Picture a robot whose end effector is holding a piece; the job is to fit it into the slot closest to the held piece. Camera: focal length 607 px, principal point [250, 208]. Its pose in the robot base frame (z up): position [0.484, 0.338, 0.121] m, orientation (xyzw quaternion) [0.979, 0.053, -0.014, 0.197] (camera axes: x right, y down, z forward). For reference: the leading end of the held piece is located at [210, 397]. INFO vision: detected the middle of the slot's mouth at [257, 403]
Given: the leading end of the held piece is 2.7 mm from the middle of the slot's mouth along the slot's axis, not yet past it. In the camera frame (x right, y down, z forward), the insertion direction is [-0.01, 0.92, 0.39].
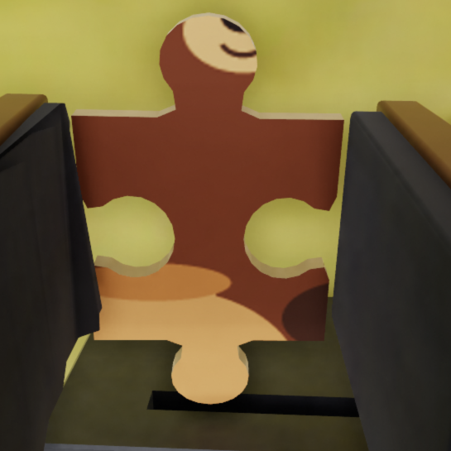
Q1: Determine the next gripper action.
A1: Tilt the piece's back end 2° away from the camera, pivoting on its leading end. Roll it 4° clockwise, as seen from its back end. Move the piece 6.4 mm right and 1.8 mm away from the camera. Then push it straight in.
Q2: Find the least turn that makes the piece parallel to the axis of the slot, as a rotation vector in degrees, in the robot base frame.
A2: [-2, 0, 1]
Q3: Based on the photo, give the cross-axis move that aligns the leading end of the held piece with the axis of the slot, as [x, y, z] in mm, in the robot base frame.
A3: [6.3, 0.6, -2.3]
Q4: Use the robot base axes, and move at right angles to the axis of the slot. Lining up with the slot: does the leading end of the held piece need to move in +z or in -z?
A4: -z
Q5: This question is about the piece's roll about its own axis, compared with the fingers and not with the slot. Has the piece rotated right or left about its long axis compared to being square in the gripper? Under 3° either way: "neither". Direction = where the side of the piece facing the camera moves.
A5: neither
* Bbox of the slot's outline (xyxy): [146, 390, 368, 417]
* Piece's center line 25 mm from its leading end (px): [209, 233]
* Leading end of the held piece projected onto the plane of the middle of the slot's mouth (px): [210, 413]
